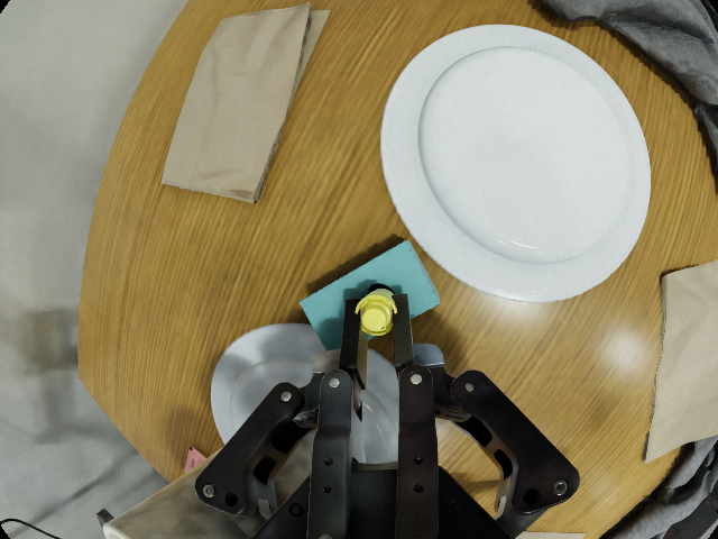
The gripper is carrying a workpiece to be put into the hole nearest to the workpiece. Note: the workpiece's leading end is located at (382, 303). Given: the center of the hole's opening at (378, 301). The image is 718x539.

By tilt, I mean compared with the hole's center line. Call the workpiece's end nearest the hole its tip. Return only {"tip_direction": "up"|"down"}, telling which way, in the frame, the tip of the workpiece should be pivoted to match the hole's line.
{"tip_direction": "down"}
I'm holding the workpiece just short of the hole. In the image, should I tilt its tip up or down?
Down
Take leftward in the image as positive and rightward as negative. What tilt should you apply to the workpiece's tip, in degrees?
-2°
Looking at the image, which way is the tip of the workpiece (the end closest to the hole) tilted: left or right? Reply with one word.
left
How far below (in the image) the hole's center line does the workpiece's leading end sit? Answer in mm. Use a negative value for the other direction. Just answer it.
0.3
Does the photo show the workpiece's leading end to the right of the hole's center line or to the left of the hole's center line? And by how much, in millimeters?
right, 2.2 mm
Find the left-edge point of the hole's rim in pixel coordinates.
(360, 300)
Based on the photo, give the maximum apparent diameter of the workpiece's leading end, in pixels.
31 px
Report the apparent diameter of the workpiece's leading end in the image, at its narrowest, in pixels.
30 px
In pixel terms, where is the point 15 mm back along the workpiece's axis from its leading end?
(377, 311)
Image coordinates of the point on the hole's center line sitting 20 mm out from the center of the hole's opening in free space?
(370, 310)
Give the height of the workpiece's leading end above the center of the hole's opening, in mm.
2.8 mm
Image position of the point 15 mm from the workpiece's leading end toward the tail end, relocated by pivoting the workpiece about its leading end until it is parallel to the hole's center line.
(376, 310)
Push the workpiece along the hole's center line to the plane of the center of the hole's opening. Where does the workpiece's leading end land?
(382, 302)
